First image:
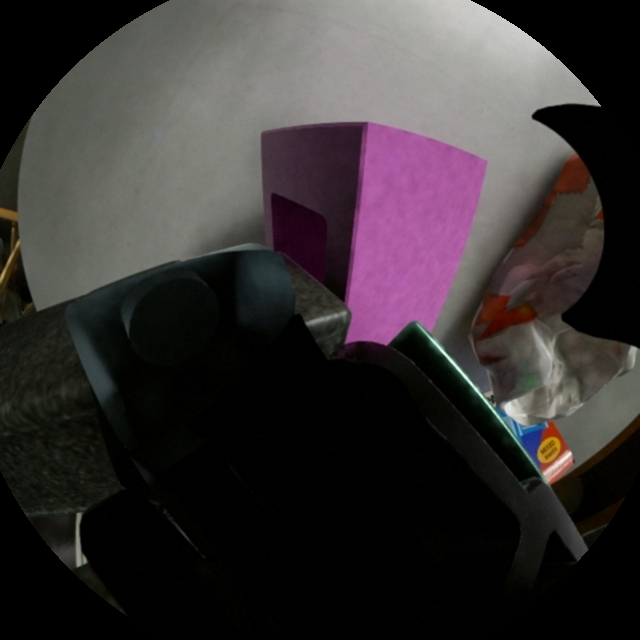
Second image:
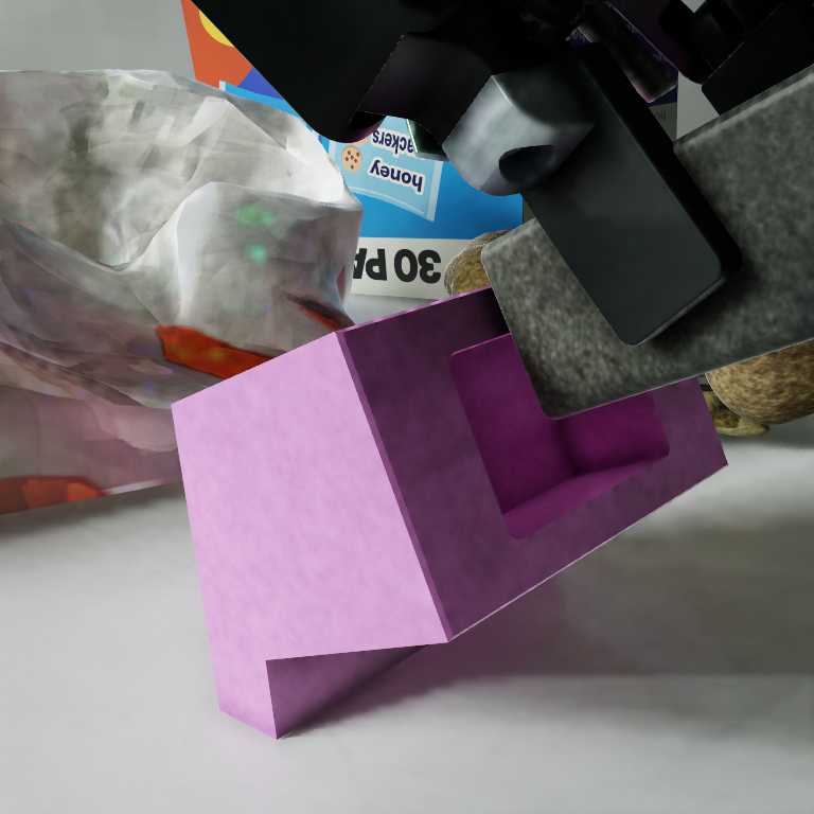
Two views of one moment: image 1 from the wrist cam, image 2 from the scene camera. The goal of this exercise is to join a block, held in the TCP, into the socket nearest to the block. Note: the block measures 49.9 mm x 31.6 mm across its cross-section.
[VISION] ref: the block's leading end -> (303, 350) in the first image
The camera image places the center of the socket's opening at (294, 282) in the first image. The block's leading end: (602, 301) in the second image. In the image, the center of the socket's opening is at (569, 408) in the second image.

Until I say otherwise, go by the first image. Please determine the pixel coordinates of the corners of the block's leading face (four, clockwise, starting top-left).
(284, 249), (359, 309), (321, 432), (277, 369)
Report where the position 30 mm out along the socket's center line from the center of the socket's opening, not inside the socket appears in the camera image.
(198, 313)
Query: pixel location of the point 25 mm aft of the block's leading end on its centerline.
(220, 378)
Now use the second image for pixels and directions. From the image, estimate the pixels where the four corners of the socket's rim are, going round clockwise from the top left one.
(444, 355), (616, 295), (672, 453), (512, 544)
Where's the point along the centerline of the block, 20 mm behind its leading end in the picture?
(685, 266)
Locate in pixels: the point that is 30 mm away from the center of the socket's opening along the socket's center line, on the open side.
(714, 367)
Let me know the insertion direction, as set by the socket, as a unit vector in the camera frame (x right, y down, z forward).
[-0.65, 0.22, 0.72]
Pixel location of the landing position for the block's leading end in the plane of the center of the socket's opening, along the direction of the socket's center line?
(578, 310)
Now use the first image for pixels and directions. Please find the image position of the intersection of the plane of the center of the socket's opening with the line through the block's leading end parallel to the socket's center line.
(320, 343)
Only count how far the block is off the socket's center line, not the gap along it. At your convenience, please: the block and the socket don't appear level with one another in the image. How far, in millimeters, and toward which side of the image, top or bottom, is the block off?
Toward the bottom, 20 mm
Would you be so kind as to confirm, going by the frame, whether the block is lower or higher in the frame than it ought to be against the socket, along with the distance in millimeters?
Lower, 20 mm
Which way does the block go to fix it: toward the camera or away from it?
Away from the camera, 3 mm.
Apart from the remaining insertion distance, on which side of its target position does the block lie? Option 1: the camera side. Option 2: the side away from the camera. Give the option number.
1
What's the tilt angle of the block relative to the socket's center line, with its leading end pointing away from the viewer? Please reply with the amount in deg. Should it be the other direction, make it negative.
7
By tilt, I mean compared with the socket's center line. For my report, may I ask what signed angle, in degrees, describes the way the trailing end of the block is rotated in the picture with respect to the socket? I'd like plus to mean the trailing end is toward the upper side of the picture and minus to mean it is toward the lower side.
+4°
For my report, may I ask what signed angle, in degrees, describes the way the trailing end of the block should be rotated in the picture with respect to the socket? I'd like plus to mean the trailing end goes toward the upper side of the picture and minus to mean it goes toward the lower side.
-4°
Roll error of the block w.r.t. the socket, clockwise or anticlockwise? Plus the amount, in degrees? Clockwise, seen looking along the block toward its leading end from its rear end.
anticlockwise, 1 degree
